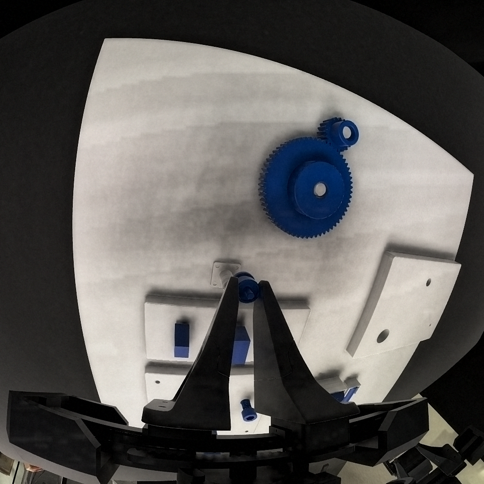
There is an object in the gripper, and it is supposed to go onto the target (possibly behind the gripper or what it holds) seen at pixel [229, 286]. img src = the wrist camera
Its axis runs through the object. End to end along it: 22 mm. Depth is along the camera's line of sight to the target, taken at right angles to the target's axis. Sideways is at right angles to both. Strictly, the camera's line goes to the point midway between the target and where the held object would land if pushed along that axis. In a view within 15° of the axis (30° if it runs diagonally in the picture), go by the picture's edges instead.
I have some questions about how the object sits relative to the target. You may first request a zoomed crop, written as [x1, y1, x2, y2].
[190, 240, 290, 340]
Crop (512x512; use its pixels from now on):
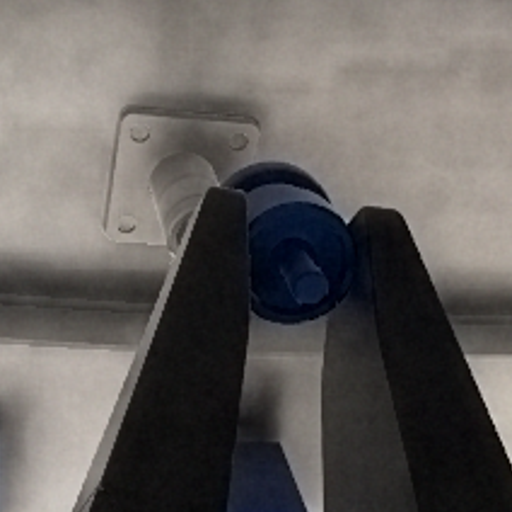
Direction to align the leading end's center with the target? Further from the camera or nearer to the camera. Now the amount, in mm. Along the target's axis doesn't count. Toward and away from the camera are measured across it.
further, 1 mm
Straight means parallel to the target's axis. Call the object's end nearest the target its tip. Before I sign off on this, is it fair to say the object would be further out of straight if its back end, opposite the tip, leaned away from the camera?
No
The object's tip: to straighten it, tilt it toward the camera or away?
Toward, by 9°.
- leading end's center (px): (268, 222)
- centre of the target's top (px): (203, 238)
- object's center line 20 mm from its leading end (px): (307, 283)
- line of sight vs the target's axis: 29°
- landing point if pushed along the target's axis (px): (261, 208)
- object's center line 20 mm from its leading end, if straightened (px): (313, 313)
